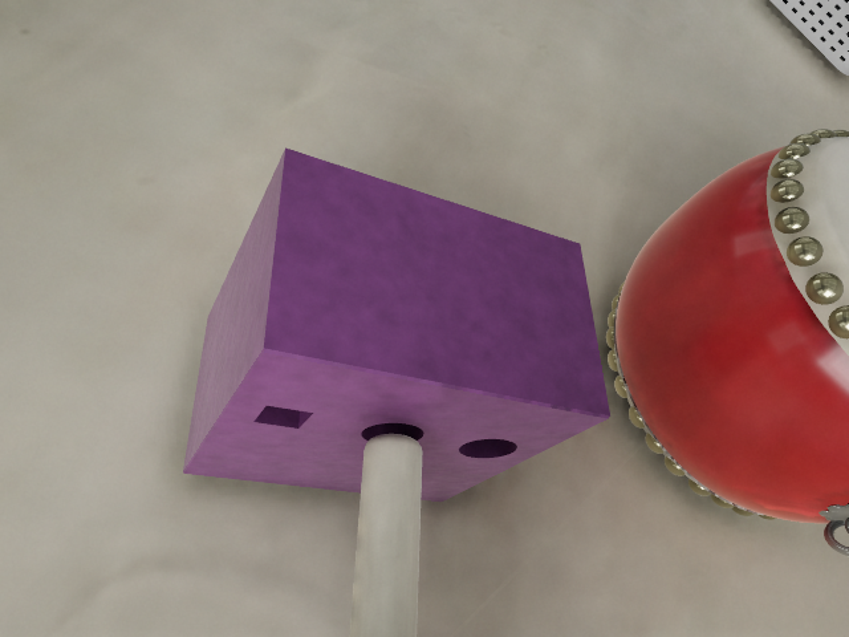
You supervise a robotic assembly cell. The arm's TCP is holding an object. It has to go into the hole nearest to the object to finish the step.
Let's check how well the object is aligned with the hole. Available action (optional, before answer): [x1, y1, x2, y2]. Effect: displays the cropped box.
[240, 280, 580, 620]
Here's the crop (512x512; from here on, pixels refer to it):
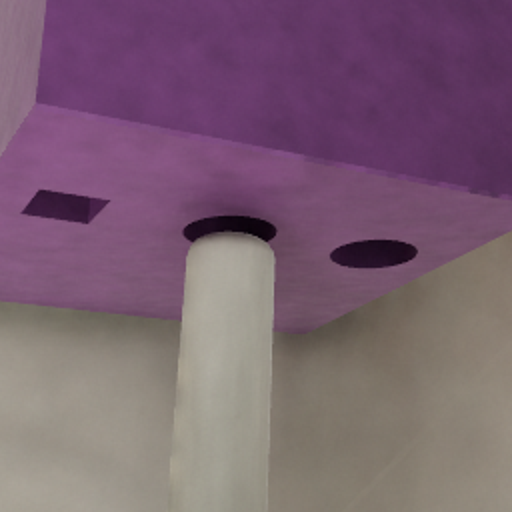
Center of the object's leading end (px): [231, 242]
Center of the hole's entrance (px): [230, 232]
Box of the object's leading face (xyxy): [190, 227, 272, 256]
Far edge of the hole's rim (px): [230, 248]
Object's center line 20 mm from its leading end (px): [224, 371]
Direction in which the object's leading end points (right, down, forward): [0.03, -0.86, 0.51]
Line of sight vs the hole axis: 70.0°
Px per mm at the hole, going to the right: 6.0
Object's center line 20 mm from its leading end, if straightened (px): [232, 372]
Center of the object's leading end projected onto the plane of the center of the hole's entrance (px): [231, 216]
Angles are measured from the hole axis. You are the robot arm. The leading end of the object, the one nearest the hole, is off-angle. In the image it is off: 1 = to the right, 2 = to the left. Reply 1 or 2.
1
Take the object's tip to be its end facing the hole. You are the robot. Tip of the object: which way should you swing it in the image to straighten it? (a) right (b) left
b
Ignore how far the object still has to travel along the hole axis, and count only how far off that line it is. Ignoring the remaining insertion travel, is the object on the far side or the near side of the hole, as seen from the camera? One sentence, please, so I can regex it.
It is on the near side.
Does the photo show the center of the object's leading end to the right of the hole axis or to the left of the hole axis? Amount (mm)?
0 mm
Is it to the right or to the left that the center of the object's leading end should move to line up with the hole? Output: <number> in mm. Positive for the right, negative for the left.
0
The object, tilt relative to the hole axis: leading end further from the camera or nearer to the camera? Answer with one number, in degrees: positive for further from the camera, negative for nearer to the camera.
0.7
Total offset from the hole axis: 8 mm
